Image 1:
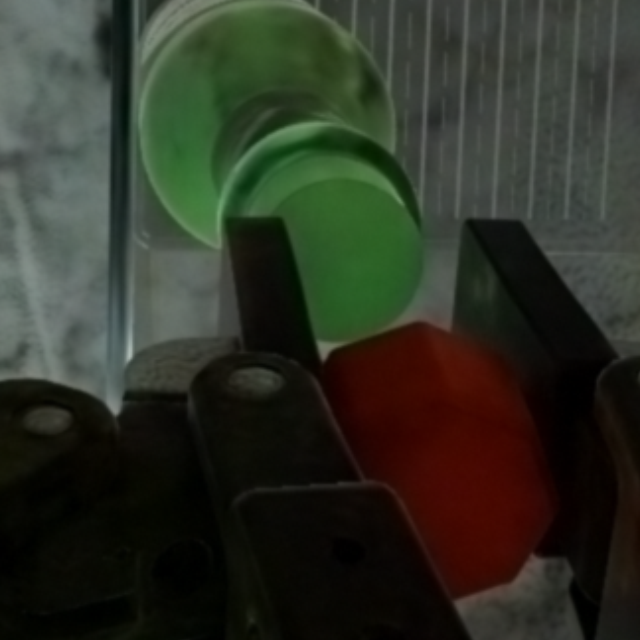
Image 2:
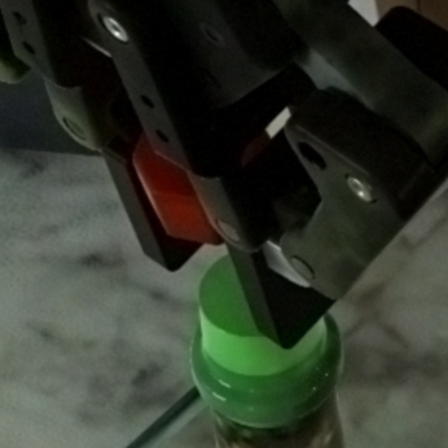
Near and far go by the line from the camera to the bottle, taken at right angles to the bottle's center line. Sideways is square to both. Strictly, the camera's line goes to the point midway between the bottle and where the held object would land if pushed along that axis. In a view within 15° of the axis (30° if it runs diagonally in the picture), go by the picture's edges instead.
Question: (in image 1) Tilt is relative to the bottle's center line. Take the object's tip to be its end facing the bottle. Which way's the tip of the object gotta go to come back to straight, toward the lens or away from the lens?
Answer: Away
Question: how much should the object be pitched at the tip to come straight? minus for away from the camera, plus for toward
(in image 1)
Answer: -9°
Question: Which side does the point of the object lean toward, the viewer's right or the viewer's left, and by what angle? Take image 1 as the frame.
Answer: The viewer's right, 5°
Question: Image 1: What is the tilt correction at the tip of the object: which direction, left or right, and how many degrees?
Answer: Left, 5°
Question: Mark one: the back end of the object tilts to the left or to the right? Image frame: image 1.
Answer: left
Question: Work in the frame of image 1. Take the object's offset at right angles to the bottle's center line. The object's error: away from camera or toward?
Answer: Away from the camera.
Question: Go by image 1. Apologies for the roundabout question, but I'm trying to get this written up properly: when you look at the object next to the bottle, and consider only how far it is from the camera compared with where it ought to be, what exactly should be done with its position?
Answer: Move it closer to the camera
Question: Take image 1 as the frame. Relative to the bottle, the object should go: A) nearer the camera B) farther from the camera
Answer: A
